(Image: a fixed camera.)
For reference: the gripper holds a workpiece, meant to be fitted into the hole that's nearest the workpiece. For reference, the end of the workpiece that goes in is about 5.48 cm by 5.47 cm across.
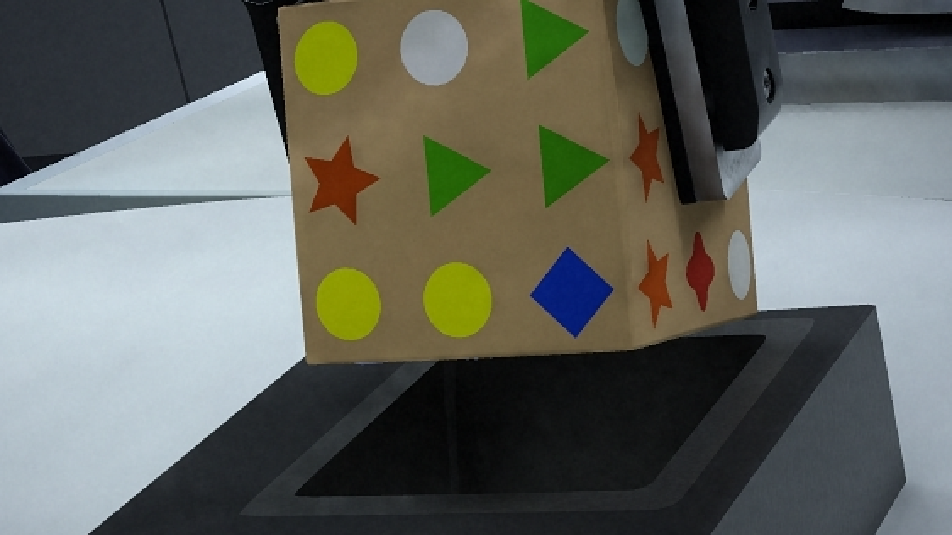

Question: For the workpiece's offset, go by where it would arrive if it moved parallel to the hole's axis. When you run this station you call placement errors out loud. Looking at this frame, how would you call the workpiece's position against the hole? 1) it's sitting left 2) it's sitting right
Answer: 2
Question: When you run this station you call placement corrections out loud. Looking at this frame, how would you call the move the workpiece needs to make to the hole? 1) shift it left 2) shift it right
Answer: 1
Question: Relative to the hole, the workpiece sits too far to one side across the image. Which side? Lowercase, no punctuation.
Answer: right
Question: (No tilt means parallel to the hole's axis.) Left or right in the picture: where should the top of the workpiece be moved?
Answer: Left
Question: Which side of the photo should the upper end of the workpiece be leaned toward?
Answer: The left.
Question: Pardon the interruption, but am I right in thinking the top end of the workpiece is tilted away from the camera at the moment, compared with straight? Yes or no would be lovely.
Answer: Yes
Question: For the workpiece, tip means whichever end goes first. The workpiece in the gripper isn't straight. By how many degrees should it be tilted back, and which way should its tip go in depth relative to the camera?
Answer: 14.8°, tip away from the camera
